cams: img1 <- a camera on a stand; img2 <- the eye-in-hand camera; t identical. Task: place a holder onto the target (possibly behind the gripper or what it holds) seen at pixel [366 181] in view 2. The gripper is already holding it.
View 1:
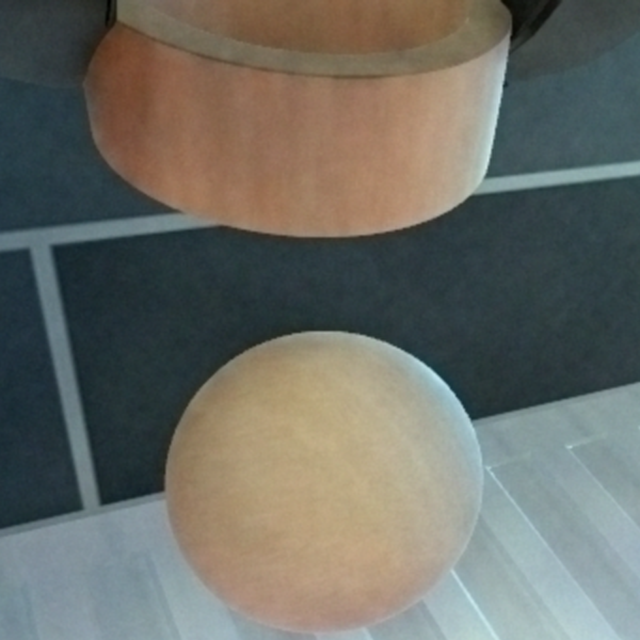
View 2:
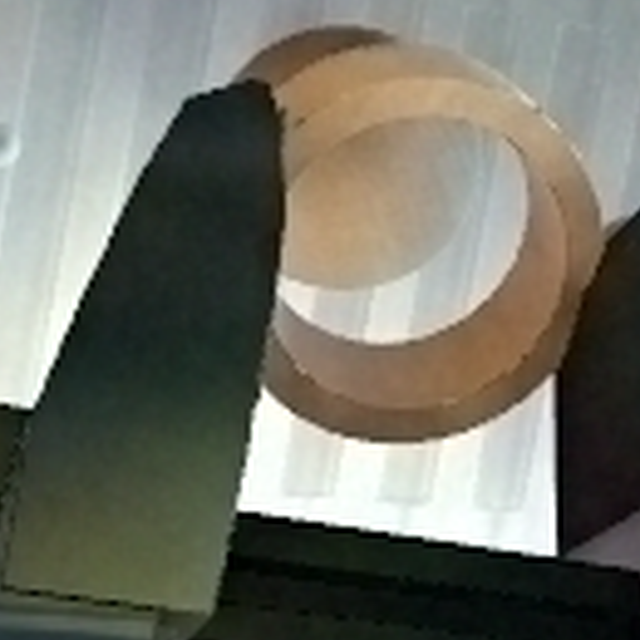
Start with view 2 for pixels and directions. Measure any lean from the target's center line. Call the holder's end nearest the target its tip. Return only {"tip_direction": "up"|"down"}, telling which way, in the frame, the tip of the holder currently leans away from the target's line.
{"tip_direction": "up"}
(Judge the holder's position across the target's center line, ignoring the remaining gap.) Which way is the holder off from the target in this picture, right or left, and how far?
Left, 2 mm
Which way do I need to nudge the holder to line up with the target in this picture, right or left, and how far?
Right, 2 mm
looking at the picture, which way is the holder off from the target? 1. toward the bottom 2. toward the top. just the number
2
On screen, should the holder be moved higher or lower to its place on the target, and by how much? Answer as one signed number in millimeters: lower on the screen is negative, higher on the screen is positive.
-2 mm
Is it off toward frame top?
Yes
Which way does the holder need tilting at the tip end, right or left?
Left
